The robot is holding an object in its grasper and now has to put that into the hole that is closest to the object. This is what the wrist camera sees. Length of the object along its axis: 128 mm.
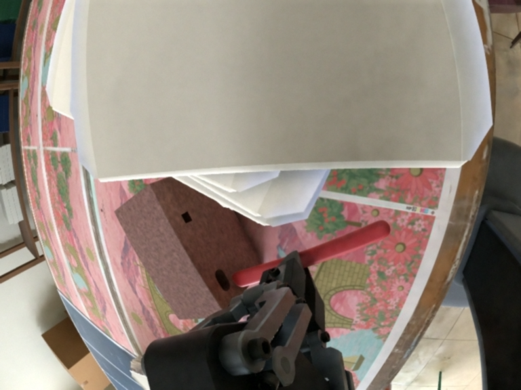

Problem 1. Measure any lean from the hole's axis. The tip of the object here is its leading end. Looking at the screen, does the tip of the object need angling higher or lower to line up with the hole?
Higher
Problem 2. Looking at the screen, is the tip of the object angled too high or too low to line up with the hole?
Too low
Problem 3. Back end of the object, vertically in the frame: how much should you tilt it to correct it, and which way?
3°, down
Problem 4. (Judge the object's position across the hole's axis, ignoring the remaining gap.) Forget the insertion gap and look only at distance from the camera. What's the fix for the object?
Move it toward the camera.
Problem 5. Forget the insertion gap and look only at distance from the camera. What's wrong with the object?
Too far from the camera.
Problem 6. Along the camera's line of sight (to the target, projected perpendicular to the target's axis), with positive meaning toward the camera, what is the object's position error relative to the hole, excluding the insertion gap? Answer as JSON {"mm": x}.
{"mm": -9}
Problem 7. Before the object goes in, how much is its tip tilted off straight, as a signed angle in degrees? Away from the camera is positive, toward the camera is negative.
+5°
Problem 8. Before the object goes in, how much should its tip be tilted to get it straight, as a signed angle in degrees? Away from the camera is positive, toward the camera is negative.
-5°
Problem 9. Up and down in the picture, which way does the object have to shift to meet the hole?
Up
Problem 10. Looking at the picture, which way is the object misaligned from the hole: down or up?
Down
